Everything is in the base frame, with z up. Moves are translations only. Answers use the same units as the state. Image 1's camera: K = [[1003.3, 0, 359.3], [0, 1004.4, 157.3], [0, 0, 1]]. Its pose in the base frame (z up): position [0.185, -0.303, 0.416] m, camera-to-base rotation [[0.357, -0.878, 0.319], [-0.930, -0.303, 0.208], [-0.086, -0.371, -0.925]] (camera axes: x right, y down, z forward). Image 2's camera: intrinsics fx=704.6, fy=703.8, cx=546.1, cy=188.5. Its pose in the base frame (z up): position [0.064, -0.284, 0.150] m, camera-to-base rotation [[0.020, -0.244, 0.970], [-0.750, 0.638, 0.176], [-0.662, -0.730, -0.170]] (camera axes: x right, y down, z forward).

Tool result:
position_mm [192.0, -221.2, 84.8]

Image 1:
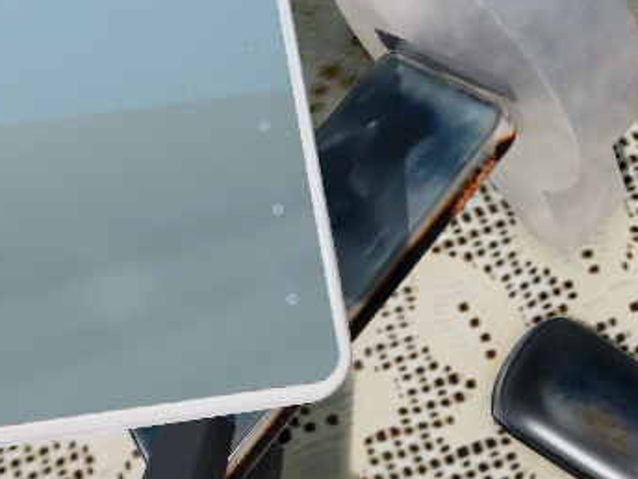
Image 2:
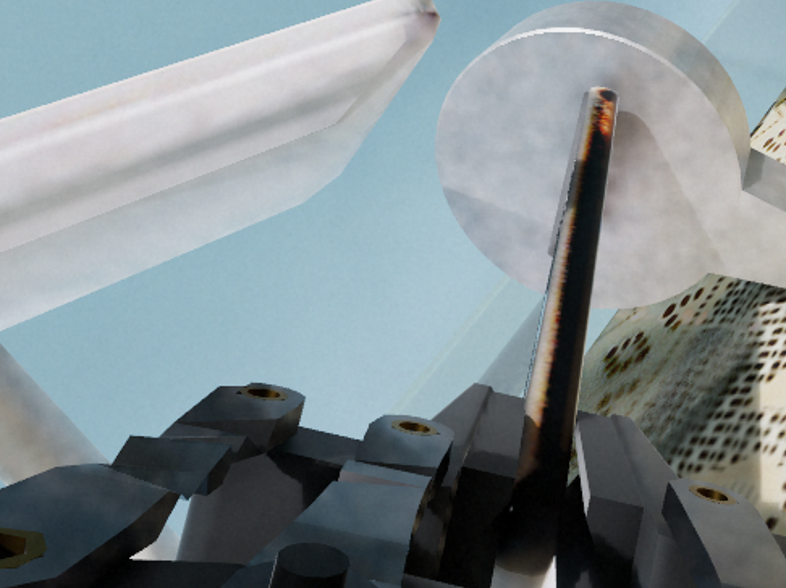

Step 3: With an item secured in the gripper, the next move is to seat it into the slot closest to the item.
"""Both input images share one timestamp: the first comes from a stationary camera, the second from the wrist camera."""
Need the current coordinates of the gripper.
[192.0, -221.2, 84.8]

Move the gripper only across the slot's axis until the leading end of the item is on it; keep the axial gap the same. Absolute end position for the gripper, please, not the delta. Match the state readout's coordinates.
[196.1, -212.3, 80.5]

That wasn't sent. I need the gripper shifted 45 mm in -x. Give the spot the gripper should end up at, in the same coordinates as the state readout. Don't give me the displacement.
[147.0, -221.2, 84.8]
